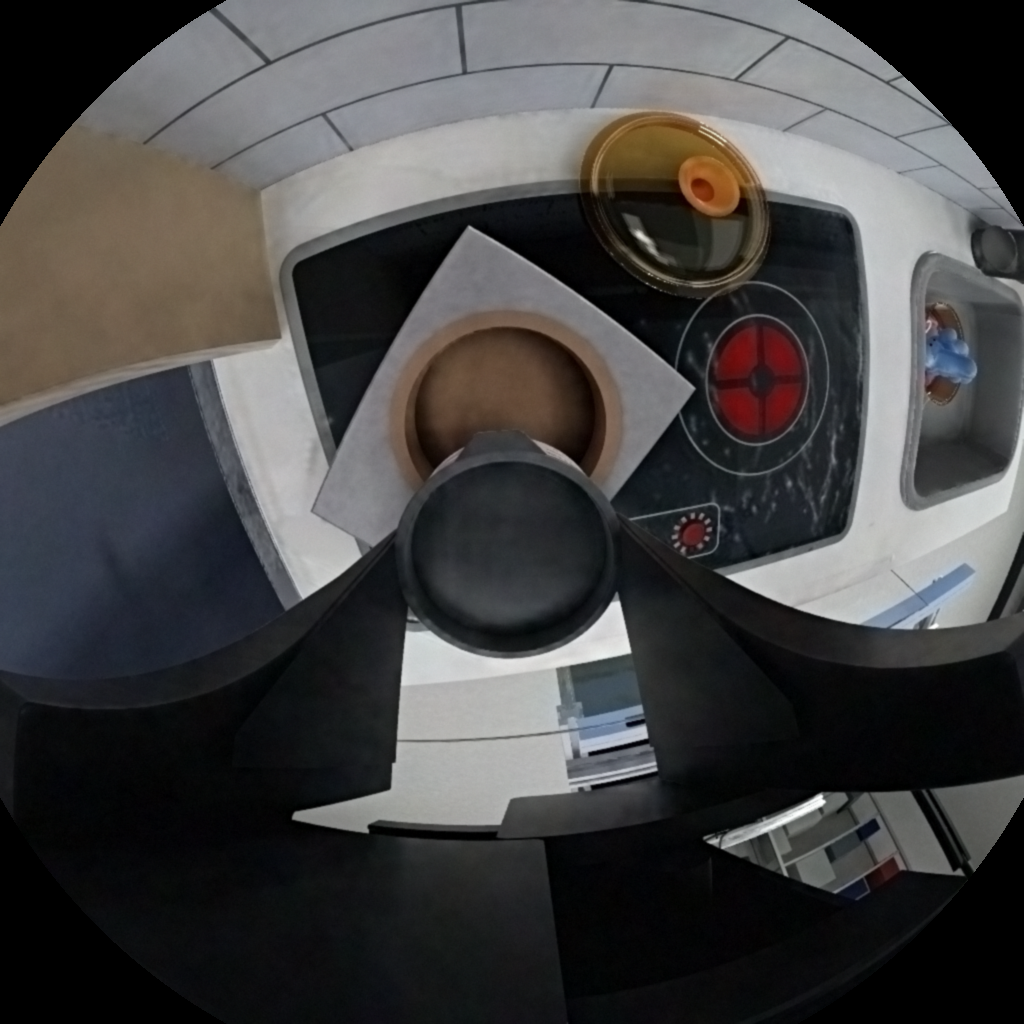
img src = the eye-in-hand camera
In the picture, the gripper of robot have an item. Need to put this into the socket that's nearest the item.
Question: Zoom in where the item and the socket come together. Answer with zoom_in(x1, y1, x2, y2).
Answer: zoom_in(180, 140, 760, 720)
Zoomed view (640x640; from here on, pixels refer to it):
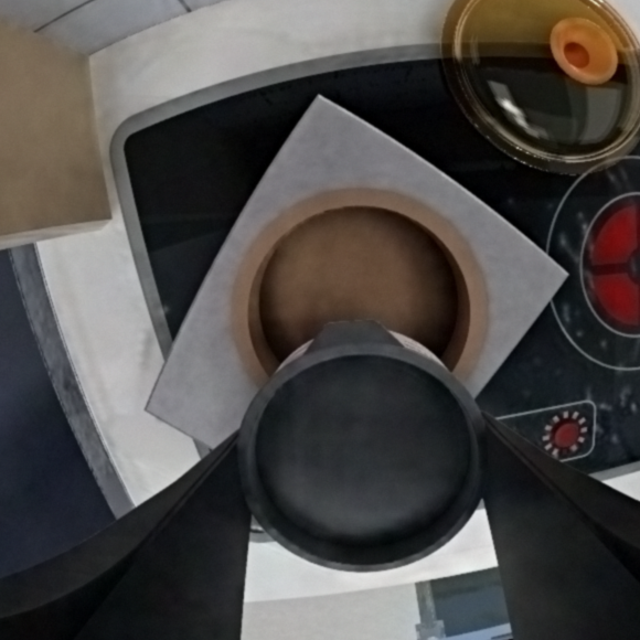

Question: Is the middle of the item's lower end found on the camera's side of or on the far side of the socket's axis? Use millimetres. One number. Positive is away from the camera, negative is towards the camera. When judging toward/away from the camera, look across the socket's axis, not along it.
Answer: +33.4

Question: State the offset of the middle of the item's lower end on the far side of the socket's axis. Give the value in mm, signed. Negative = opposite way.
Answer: +33.4

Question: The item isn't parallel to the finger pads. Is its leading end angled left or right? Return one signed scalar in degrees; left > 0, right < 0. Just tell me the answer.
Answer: 0

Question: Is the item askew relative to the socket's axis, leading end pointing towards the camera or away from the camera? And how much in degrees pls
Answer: 7° away

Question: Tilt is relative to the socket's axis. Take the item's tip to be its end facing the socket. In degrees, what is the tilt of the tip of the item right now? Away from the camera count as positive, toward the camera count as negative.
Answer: +7°
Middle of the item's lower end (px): (362, 431)
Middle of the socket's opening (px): (359, 319)
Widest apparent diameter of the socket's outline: 222 px
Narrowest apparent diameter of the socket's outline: 214 px
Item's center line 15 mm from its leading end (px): (362, 450)
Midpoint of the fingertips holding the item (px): (358, 429)
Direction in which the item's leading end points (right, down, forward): [-0.02, -0.32, 0.95]

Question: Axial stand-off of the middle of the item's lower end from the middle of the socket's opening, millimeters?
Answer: Hard to tell from nearly end-on: roughly 1 to 16 mm. A side view would settle it.
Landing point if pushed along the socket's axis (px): (361, 418)
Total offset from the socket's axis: 33.4 mm
